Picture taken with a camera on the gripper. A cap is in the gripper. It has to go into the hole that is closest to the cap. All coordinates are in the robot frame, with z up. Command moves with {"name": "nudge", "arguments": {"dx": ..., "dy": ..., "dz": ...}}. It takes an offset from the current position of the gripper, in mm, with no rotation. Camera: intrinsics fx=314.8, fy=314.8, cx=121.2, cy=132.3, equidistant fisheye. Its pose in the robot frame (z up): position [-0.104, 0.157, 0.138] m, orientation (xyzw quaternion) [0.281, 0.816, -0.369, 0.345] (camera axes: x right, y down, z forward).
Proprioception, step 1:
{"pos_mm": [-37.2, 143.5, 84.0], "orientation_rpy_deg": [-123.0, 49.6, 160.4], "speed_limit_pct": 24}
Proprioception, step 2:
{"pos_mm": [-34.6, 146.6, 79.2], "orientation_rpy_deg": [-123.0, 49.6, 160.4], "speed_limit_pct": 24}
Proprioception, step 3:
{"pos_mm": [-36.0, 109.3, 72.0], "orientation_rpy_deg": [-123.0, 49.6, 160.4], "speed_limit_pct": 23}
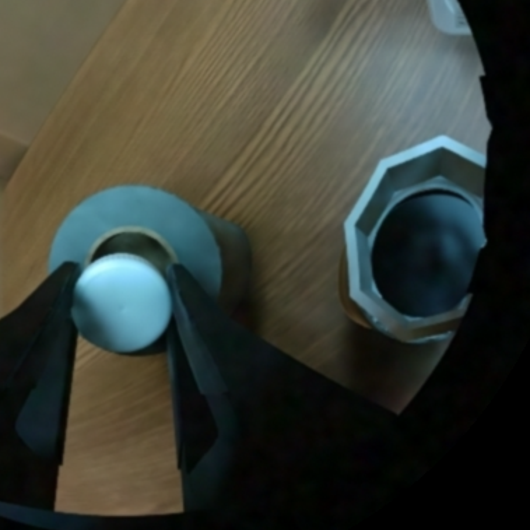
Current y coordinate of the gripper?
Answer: 109.3 mm
